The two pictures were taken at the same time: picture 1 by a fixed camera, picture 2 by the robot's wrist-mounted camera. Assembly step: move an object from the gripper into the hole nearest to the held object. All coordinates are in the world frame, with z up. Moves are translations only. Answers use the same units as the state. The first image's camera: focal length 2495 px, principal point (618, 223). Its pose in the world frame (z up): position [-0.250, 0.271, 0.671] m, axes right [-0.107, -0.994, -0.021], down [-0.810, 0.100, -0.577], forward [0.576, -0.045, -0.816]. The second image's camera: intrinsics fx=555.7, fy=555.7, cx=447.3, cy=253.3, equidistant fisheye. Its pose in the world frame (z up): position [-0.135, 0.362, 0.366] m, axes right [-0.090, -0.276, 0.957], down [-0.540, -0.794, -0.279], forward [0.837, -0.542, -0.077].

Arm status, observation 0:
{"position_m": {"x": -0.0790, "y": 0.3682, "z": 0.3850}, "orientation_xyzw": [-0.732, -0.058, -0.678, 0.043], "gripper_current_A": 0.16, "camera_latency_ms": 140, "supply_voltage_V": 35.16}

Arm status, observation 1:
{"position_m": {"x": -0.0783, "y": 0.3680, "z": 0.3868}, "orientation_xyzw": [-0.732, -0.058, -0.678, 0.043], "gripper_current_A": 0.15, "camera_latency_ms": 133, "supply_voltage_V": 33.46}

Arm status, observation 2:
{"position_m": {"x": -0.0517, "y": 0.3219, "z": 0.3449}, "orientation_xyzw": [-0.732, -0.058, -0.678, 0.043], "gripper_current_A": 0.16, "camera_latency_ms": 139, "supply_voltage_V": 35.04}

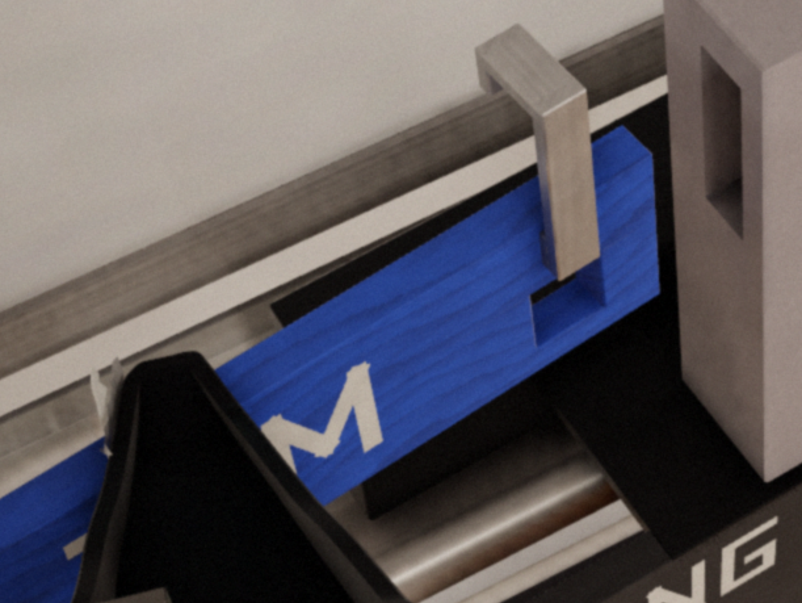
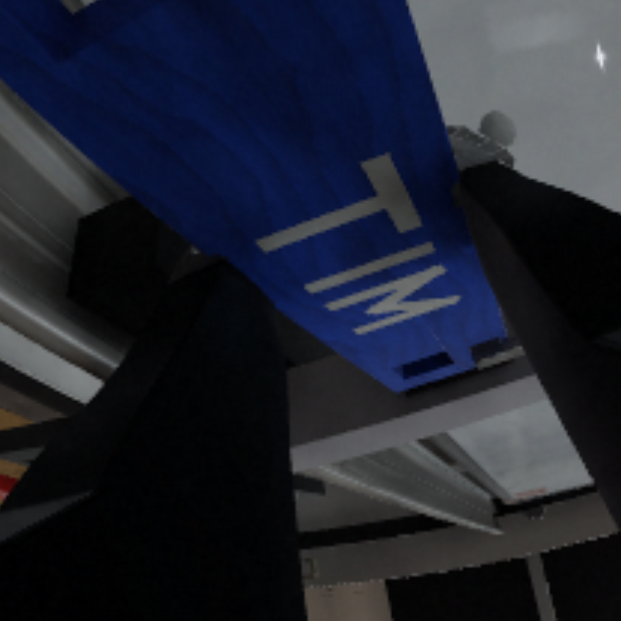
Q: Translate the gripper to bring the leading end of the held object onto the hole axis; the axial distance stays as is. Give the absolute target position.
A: {"x": -0.0467, "y": 0.3244, "z": 0.3422}
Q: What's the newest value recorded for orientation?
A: [-0.732, -0.058, -0.678, 0.043]
